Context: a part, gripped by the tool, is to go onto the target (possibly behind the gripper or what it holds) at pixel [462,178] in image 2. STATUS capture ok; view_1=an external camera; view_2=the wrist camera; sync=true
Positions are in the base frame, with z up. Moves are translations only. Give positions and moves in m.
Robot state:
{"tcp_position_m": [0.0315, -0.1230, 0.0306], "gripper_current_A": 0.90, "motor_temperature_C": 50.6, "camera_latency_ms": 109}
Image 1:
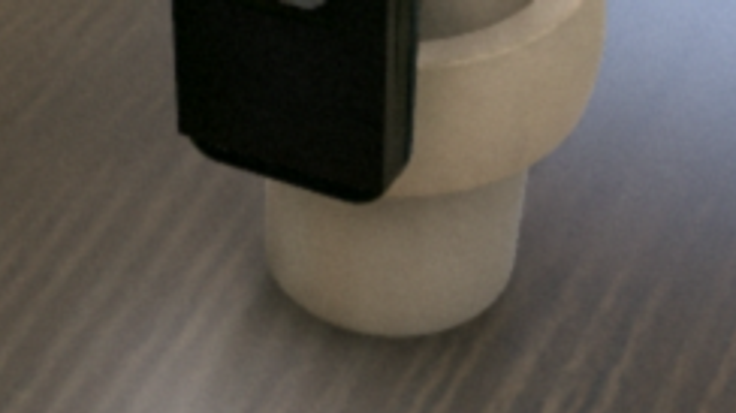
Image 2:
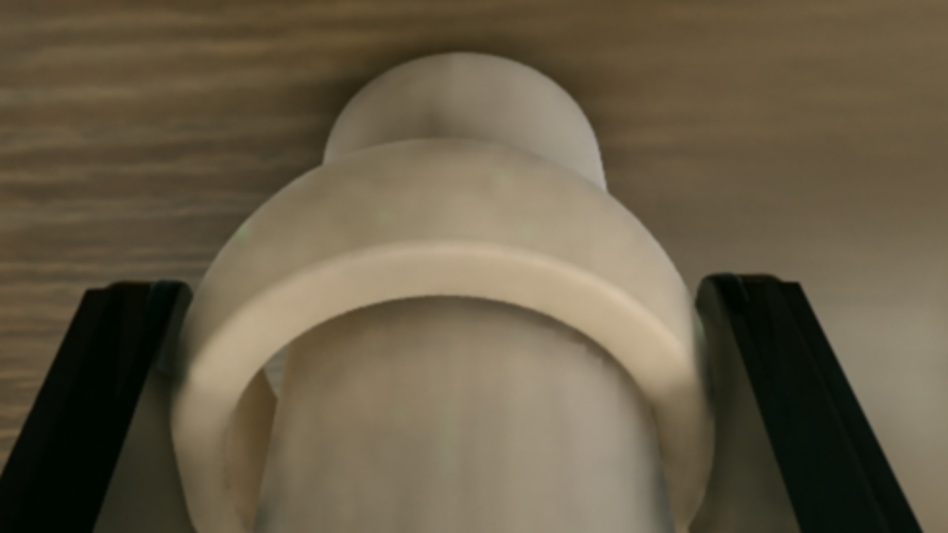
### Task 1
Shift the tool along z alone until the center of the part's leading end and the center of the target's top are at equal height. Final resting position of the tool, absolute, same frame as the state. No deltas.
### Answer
[0.0315, -0.1230, 0.0052]
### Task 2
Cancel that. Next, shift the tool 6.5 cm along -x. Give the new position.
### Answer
[-0.0335, -0.1230, 0.0306]
